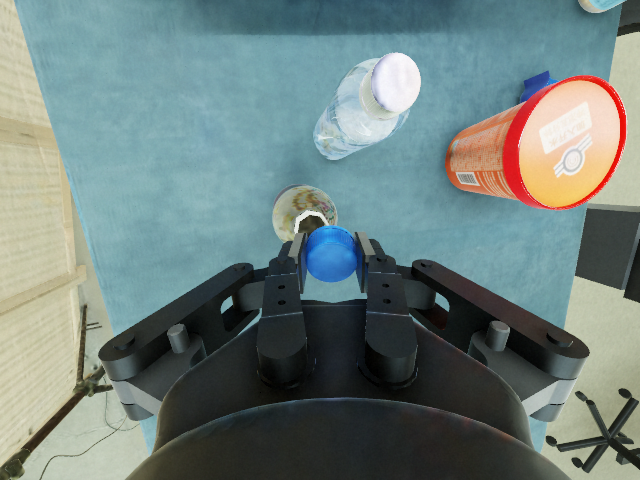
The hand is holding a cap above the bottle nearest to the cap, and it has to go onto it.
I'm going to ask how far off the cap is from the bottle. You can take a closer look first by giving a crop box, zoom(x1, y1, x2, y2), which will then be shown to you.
zoom(260, 180, 370, 290)
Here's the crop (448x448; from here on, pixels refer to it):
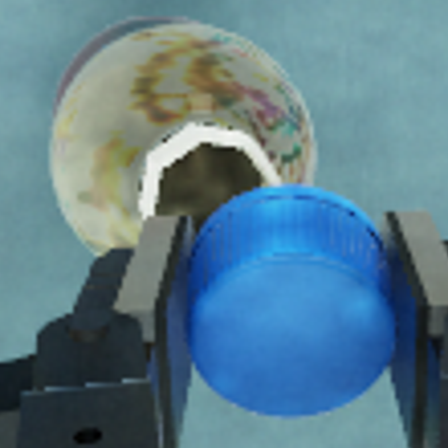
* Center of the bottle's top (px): [215, 203]
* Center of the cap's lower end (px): [287, 271]
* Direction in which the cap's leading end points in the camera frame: [0.01, -0.53, 0.85]
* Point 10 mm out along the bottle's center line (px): [222, 214]

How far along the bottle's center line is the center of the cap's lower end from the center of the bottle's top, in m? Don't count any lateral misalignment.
Hard to tell when looking along the axis: roughly 0.0120 to 0.0310 m. A look from the side would help.
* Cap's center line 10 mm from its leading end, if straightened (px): [300, 288]
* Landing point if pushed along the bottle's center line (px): [262, 239]

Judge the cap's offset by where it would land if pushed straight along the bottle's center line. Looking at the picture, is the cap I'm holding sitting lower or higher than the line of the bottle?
lower

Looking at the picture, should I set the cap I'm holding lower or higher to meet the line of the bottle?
higher

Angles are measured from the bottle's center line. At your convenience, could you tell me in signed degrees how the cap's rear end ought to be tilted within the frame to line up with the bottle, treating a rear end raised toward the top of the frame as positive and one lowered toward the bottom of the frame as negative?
+19°

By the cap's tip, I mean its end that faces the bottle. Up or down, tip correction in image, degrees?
Down 19°

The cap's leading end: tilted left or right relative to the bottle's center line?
Right

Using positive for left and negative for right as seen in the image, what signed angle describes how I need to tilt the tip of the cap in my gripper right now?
9°
